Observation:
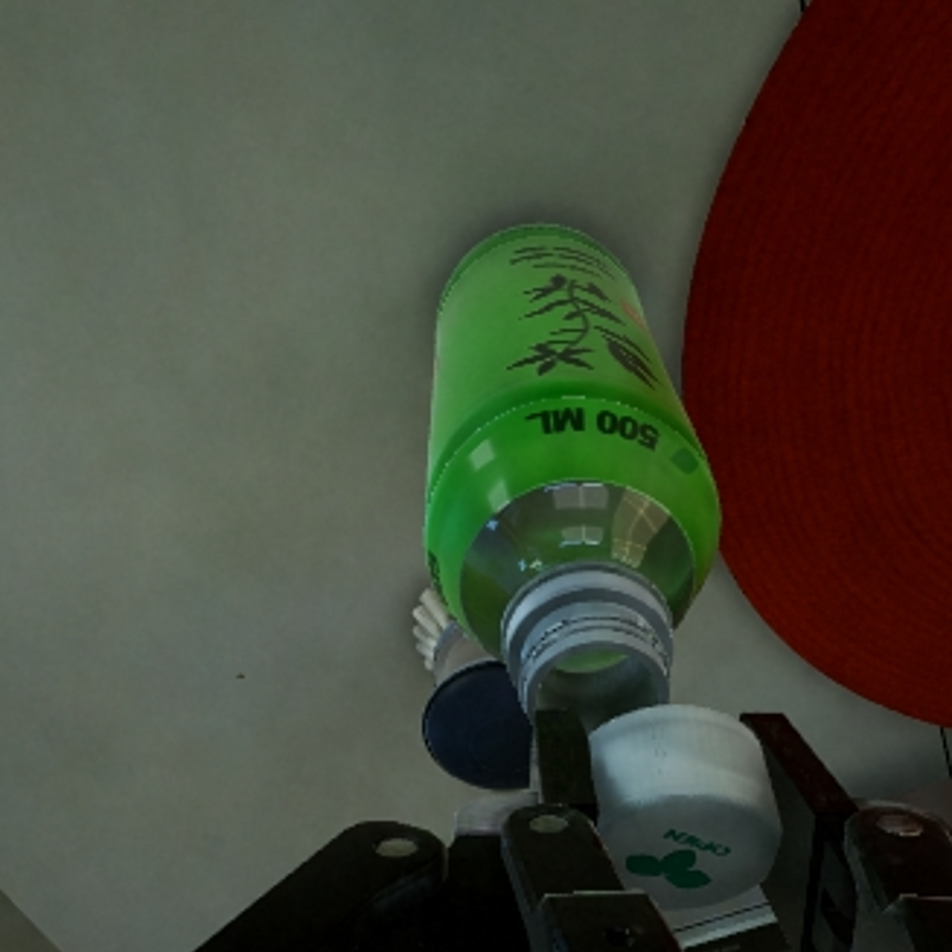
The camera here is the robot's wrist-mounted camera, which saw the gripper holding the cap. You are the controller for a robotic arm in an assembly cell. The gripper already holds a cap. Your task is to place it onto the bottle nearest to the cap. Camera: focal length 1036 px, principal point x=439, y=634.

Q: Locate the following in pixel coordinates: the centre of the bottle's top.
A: x=596, y=699
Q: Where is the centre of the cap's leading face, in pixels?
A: x=664, y=766
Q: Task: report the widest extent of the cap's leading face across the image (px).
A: 195 px
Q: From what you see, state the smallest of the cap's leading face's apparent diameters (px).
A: 122 px
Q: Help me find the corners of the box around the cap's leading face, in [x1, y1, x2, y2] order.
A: [568, 700, 762, 824]
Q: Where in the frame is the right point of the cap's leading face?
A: x=762, y=752
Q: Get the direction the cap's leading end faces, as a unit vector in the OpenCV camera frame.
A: [0.02, -0.68, 0.73]
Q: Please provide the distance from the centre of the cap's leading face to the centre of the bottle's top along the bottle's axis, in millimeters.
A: 21.2 mm
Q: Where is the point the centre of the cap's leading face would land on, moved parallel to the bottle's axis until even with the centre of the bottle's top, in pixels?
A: x=645, y=683
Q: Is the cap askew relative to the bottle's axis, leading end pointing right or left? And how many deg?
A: right, 2°
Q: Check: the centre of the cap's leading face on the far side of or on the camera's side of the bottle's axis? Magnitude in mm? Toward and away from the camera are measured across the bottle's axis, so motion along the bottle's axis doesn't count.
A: camera's side, 1.7 mm
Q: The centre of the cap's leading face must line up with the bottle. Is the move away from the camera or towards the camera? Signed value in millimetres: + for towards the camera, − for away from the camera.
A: -1.7
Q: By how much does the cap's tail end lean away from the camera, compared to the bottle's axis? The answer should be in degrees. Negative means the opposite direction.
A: 8
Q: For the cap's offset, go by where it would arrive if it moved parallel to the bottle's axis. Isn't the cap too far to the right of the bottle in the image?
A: Yes
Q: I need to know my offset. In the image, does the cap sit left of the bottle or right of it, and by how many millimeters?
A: Right of it, 8.7 mm
